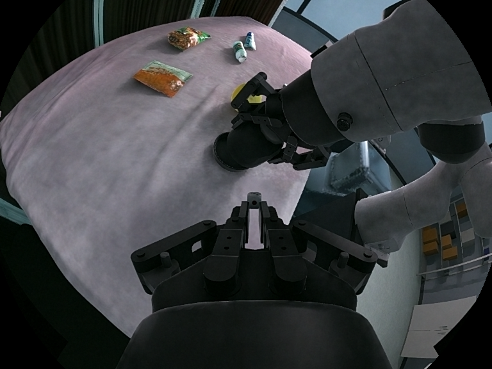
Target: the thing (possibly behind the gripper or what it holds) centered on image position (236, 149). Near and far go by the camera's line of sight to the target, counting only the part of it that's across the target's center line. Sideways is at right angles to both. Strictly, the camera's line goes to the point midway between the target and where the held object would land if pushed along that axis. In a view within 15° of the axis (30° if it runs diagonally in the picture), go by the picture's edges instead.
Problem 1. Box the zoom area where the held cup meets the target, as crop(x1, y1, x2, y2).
crop(180, 80, 300, 200)
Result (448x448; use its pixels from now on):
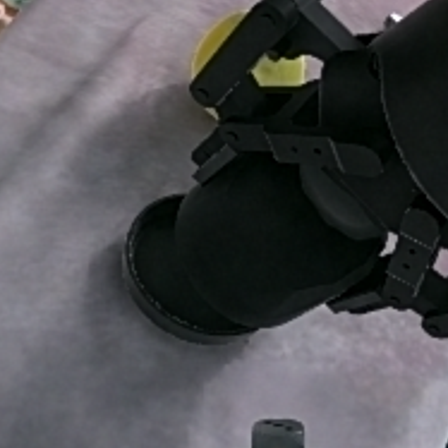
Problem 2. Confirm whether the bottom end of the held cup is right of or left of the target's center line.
right
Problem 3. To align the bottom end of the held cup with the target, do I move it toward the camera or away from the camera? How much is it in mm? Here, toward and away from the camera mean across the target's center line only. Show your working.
Bottom at [249, 248], target at [209, 259]
Gap along the axis ≈ 25.0 mm
Pushed straight in, it lands at [230, 277]
Its miss has a component of 3.8 px toward the camera
Scale that way ≈ 1.61 px/mm
Offset = 3.8 / 1.61 = 2.4 mm
Final answer: 2.4 mm away
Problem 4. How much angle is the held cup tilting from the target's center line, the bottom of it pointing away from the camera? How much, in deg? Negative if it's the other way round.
3
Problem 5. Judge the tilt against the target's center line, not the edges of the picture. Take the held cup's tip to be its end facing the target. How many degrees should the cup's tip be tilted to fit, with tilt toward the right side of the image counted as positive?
14°
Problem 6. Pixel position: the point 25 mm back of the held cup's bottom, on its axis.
[281, 227]
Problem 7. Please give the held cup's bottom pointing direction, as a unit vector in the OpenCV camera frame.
[-0.54, 0.20, 0.82]
